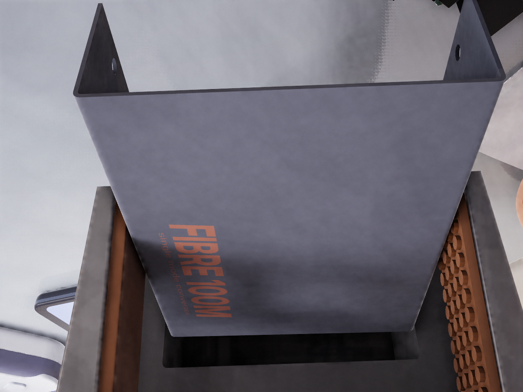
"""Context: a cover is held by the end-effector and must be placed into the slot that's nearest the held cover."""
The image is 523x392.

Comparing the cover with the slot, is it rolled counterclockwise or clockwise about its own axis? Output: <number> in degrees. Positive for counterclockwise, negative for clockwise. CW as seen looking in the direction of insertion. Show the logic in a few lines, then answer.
Across its leading end, its midline runs from (173, 296) to (406, 290)
Matched to the slot, that would run from (173, 298) to (406, 288)
So it's rolled about 1° clockwise
So: -1
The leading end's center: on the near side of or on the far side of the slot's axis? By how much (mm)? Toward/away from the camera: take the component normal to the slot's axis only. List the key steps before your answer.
Leading end at (289, 293), slot at (288, 314)
Gap along the axis ≈ 5.1 mm
Pushed straight in, it lands at (289, 301)
Its miss has a component of 13.5 px to the far side
Scale that way ≈ 2.98 px/mm
Offset = 13.5 / 2.98 = 4.5 mm
So: far side, 4.5 mm
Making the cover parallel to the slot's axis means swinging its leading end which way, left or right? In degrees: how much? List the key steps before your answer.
Leading end at (289, 293)
50 mm back along its center line: (287, 192)
If it were straight, that would be at (290, 197)
The difference has a component of 3.3 px left
At about 4.25 px/mm, that's 3.3 / 4.25 = 0.8 mm
Its back end leans asin(0.8 / 50) = 1° that way, so its leading end points right
So: left, 1°
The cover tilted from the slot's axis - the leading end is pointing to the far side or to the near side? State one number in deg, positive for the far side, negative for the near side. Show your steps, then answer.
If it were straight, the cover would be seen about 27° from end-on
It's seen about 28° from end-on
Its back end leans 28 - 27 = 1° to the far side, so its leading end points to the near side
So: -1
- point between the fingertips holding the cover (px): (285, 162)
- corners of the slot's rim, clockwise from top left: (169, 274), (403, 265), (420, 359), (161, 368)
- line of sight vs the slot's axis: 25°
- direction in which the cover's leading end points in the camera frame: [0.05, 0.61, 0.79]
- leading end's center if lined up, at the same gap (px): (288, 307)
